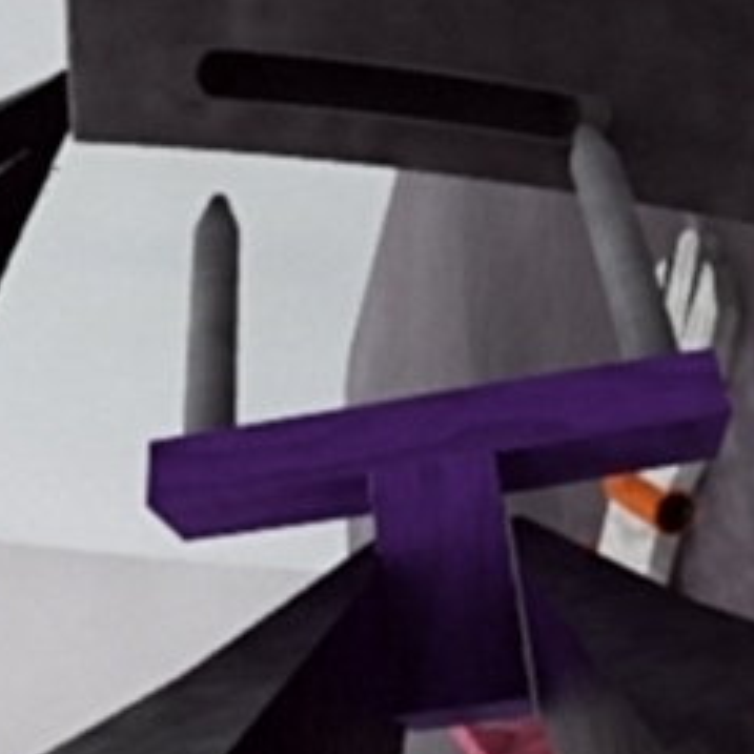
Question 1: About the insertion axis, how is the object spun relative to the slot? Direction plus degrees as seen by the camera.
CCW 21°
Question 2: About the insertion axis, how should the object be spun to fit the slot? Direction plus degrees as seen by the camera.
CW 21°
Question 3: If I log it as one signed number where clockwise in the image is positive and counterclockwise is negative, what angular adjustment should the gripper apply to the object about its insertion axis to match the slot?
21°
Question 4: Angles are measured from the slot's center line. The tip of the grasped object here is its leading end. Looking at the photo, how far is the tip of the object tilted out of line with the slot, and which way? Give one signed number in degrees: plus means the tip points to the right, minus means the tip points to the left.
-2°
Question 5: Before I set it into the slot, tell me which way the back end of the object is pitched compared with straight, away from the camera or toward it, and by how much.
Away from the camera by 9°
